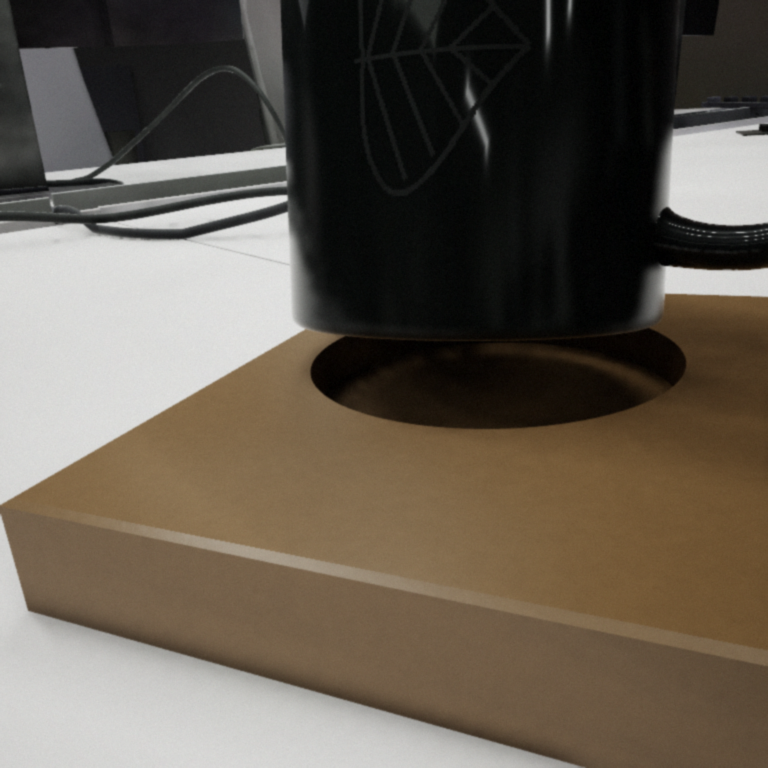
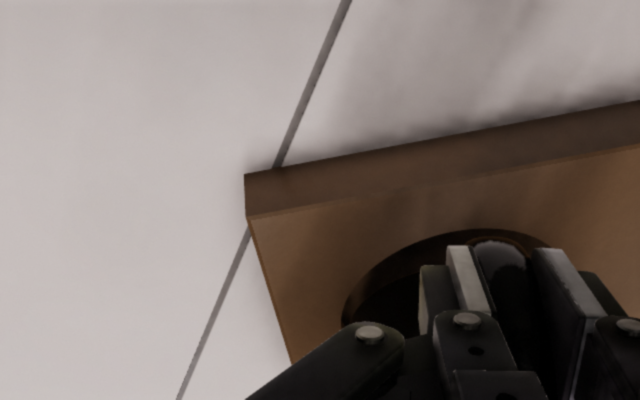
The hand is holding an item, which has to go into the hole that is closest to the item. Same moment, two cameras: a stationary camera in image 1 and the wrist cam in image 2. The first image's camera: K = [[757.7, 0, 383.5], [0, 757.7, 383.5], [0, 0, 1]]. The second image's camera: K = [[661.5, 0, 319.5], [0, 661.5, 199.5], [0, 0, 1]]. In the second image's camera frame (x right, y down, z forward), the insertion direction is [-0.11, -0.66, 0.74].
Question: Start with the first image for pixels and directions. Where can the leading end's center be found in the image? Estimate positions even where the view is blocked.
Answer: (472, 320)

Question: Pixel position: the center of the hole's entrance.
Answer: (491, 354)

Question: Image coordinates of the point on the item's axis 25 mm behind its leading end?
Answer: (473, 208)

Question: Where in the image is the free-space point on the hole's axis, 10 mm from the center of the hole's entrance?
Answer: (490, 312)

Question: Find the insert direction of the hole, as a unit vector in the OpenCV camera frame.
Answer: [0.07, 0.93, 0.35]

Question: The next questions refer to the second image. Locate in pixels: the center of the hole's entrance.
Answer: (454, 311)

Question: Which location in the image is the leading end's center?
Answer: (461, 336)

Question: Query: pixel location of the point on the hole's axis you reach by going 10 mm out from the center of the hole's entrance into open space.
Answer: (462, 333)

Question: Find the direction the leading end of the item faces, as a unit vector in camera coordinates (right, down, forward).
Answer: [0.07, -0.70, 0.71]

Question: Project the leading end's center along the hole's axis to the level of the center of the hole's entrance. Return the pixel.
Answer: (455, 318)

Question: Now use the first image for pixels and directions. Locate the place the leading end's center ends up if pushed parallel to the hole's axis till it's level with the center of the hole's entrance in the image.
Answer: (473, 353)

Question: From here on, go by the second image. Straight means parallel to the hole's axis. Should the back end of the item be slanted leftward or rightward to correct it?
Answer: It should be slanted rightward.

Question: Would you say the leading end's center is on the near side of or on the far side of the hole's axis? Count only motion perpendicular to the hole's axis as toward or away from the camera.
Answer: far side

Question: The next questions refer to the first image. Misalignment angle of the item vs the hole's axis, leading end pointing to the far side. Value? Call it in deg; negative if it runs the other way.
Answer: -10.6

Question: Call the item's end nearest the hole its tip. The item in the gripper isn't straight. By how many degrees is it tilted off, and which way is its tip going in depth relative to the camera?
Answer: 10.6°, tip toward the camera

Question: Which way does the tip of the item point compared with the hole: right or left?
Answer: Left

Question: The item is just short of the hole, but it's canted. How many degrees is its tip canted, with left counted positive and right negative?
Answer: +2.0°

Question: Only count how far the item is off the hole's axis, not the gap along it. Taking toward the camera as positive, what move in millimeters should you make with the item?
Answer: 1.0 mm

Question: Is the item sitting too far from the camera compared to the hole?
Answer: Yes
